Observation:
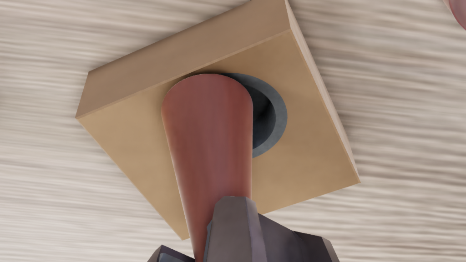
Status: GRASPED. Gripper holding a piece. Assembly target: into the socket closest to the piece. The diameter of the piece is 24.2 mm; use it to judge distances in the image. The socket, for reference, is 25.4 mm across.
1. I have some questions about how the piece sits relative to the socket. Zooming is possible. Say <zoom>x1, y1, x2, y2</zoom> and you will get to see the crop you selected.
<zoom>60, 20, 280, 240</zoom>
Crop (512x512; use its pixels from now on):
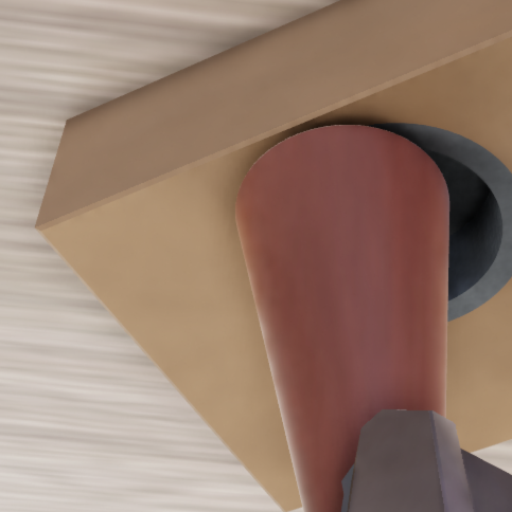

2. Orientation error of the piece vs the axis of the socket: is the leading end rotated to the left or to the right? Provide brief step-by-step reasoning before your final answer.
Leading end at (342, 209)
30 mm back along its center line: (361, 410)
If it were straight, that would be at (341, 405)
The difference has a component of 20.0 px to the right
At about 10.47 px/mm, that's 20.0 / 10.47 = 1.9 mm
Its rear end leans asin(1.9 / 30) = 4° that way, so its leading end points to the left
=> Left

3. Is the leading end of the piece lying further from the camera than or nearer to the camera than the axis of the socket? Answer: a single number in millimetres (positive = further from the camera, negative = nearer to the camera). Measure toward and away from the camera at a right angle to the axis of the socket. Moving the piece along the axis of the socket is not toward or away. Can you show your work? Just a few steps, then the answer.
Leading end at (342, 209), socket at (394, 234)
Gap along the axis ≈ 1.3 mm
Pushed straight in, it lands at (342, 201)
Its miss has a component of 33.8 px nearer to the camera
Scale that way ≈ 6.69 px/mm
Offset = 33.8 / 6.69 = 5.1 mm
=> -5.1

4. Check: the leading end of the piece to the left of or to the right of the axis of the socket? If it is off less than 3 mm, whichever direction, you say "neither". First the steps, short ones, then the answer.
Leading end at (342, 209), socket at (394, 234)
Gap along the axis ≈ 1.3 mm
Pushed straight in, it lands at (342, 201)
Its miss has a component of 50.5 px to the left
Scale that way ≈ 8.65 px/mm
Offset = 50.5 / 8.65 = 5.8 mm
=> Left

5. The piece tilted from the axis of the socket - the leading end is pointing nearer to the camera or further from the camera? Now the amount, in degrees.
1 degree nearer

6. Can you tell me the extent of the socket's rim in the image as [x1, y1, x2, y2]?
[284, 146, 502, 313]

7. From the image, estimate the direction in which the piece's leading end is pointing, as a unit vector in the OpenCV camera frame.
[-0.10, -0.67, 0.73]

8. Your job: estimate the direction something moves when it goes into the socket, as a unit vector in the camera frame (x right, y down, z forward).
[-0.03, -0.66, 0.75]

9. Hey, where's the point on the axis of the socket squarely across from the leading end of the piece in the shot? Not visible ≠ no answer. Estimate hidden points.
(394, 242)
